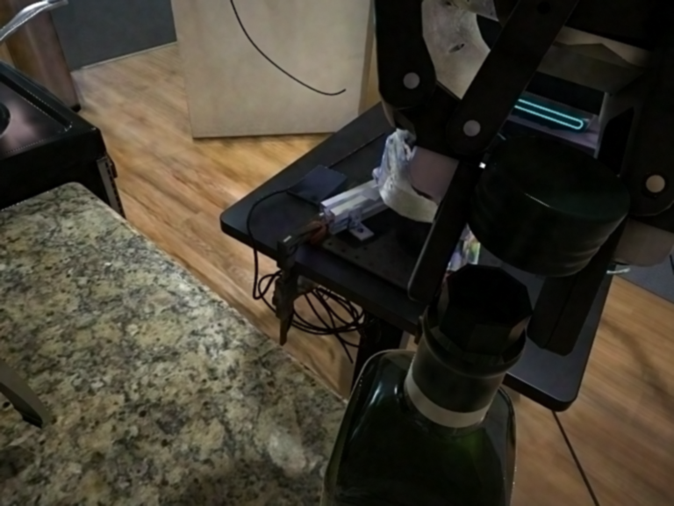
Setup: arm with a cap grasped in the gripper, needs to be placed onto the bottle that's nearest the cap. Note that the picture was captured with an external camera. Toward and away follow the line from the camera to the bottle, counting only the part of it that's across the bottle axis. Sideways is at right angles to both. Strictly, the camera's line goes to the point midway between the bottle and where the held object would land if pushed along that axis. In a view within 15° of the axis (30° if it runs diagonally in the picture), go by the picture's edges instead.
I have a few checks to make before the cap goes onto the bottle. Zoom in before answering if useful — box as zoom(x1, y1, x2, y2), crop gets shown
zoom(340, 140, 620, 420)
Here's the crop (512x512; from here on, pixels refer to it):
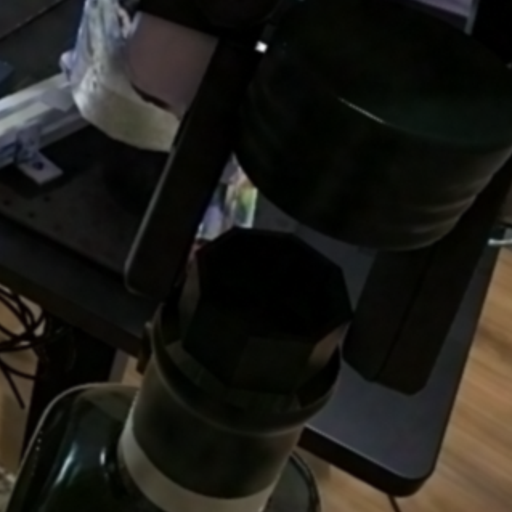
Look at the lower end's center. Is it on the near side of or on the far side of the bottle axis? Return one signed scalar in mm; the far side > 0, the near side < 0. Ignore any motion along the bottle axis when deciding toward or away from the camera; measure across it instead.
-3.7
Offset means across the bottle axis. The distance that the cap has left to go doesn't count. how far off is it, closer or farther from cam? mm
closer, 3.7 mm
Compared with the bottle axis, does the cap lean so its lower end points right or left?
left
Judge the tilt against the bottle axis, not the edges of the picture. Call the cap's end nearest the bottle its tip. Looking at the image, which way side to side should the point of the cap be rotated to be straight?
Right
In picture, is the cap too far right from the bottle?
Yes
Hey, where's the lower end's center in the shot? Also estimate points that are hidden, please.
[341, 164]
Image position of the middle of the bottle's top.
[273, 281]
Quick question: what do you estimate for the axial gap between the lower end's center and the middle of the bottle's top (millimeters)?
28.4 mm
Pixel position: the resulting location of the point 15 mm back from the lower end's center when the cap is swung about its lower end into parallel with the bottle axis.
[383, 71]
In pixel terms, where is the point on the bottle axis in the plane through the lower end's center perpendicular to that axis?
[332, 144]
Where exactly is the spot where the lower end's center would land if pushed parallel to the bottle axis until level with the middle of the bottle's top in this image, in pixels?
[279, 301]
